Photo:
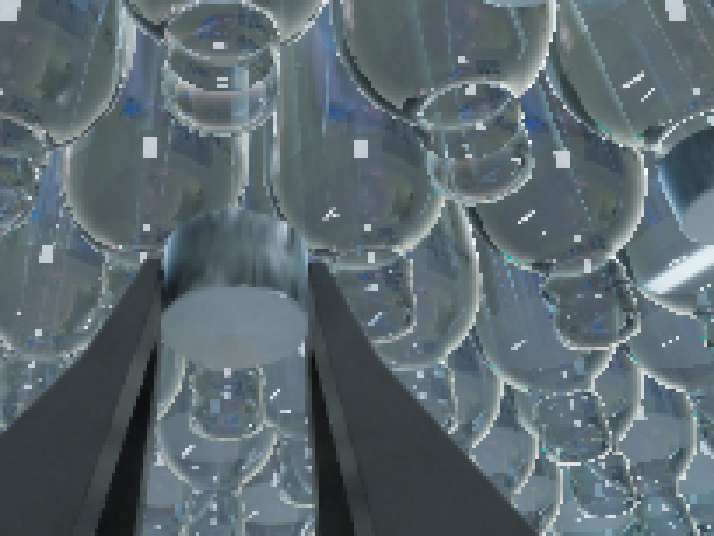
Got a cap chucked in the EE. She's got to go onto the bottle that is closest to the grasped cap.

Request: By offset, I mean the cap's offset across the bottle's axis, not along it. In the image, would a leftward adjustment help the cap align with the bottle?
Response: Yes
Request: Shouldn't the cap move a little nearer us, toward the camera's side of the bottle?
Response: Yes
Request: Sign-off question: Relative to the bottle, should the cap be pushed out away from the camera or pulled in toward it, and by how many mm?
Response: In toward the camera, 12.6 mm
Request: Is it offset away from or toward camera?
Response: Away
